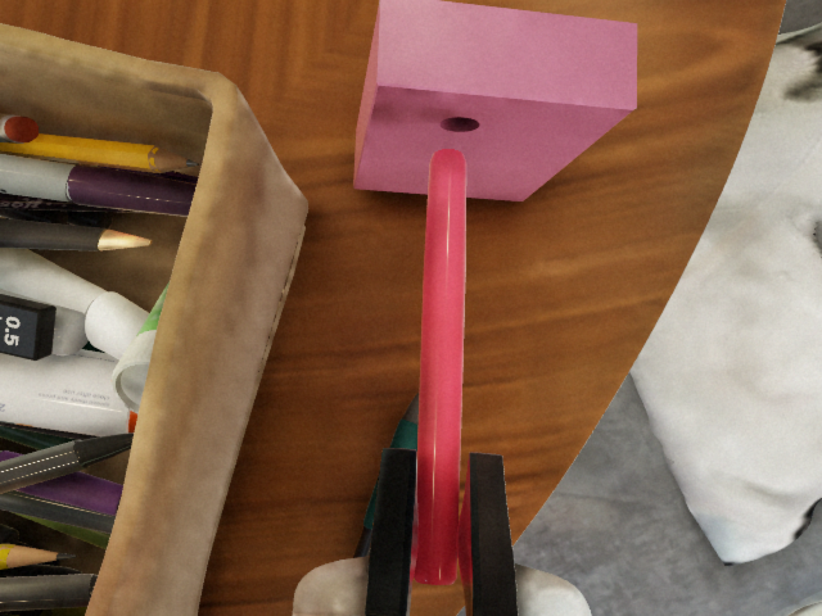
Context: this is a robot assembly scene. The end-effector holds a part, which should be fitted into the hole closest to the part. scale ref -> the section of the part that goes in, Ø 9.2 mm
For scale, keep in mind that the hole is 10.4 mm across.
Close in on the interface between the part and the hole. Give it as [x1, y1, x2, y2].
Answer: [390, 40, 620, 270]
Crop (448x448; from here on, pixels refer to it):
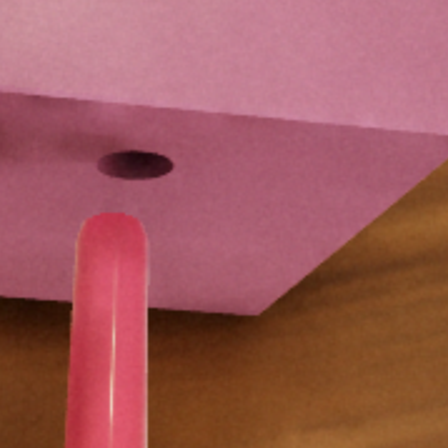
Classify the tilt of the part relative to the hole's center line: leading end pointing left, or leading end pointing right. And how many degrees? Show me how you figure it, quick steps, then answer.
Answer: Leading end at [112, 220]
20 mm back along its center line: [108, 369]
If it were straight, that would be at [107, 378]
The difference has a component of 0.5 px right
At about 8.21 px/mm, that's 0.5 / 8.21 = 0.1 mm
Its rear end leans asin(0.1 / 20) = 0° that way
So: 0 degrees
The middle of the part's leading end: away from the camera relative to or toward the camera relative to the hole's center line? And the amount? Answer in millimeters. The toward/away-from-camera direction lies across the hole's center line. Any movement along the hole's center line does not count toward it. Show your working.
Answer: Leading end at [112, 220], hole at [134, 165]
Gap along the axis ≈ 10.5 mm
Pushed straight in, it lands at [115, 139]
Its miss has a component of 26.0 px toward the camera
Scale that way ≈ 2.95 px/mm
Offset = 26.0 / 2.95 = 8.8 mm
So: 8.8 mm toward
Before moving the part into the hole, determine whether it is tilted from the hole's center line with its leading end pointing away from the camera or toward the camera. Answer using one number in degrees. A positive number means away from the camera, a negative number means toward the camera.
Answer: +10
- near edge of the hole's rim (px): [135, 150]
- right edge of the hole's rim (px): [174, 166]
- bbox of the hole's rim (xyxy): [95, 151, 174, 179]
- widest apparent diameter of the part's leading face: 64 px
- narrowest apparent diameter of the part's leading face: 31 px
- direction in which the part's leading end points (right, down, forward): [0.04, -0.96, 0.27]
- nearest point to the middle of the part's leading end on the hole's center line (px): [132, 242]
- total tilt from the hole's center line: 10 degrees
